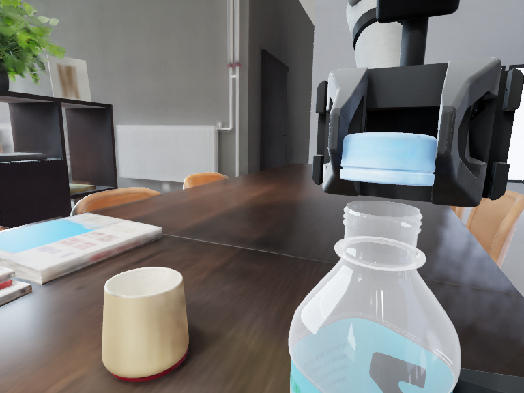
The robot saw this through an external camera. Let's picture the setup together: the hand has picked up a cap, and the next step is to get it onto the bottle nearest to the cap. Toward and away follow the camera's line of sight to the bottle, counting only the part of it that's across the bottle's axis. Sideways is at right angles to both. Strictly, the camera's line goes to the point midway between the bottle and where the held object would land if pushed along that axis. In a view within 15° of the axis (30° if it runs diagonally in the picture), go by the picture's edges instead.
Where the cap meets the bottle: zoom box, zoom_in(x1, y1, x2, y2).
zoom_in(310, 100, 460, 250)
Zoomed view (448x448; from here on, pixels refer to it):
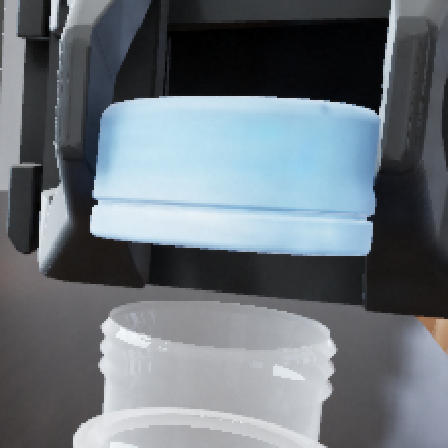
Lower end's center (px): [222, 244]
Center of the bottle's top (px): [215, 326]
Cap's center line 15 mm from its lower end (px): [235, 115]
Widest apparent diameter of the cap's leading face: 279 px
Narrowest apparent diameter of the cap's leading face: 10 px
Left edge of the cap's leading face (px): [90, 234]
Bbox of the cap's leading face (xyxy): [90, 234, 368, 256]
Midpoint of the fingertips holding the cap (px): [226, 94]
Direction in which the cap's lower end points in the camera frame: [-0.06, 0.99, 0.11]
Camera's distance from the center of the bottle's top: 12.3 cm
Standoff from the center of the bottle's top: 10.4 mm
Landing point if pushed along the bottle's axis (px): [214, 330]
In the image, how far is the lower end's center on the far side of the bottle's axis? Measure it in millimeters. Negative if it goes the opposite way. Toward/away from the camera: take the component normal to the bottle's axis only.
-2.3
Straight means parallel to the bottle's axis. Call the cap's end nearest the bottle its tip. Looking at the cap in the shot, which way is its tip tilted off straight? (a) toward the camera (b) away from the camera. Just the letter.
a
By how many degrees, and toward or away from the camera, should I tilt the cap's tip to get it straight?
5 degrees, away from the camera.
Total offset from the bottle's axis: 2.3 mm
